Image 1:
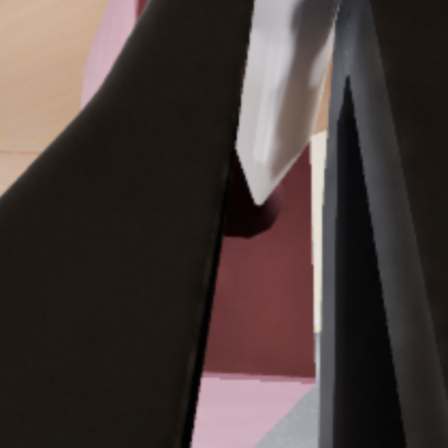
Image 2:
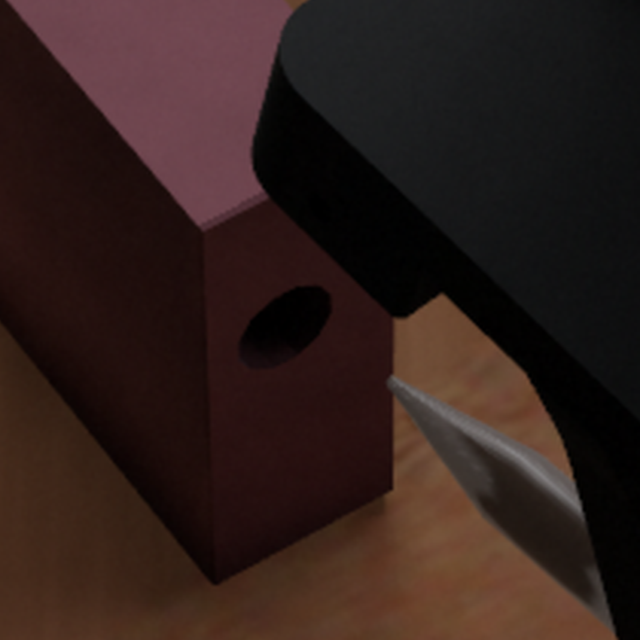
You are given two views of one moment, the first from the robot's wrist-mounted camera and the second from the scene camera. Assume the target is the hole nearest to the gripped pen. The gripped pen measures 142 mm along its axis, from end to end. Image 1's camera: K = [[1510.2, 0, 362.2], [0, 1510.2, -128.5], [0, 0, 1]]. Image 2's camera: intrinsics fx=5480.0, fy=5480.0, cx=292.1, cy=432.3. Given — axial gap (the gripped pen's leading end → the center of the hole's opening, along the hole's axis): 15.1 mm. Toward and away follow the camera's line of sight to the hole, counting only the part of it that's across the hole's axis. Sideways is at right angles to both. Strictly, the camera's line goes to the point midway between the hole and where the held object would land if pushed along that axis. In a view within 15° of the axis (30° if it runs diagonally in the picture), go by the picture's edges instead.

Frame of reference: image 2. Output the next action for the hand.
Swing the gripped pen's rear end 8 deg to the left and 8 deg nearer to the camera, pivoting on its leading end. Move the gripped pen 4 mm to the left and 6 mm further from the camera. Then guide it straight in.
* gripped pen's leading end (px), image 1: [259, 200]
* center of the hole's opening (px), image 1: [238, 193]
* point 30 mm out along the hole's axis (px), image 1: [314, 74]
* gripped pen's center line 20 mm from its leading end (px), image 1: [275, 101]
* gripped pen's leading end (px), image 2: [389, 379]
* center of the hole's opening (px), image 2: [285, 327]
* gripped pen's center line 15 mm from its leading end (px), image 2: [505, 480]
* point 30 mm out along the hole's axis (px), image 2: [466, 542]
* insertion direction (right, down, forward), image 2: [-0.55, -0.66, 0.51]
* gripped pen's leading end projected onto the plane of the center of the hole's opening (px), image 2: [298, 272]
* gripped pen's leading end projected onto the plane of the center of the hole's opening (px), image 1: [223, 253]
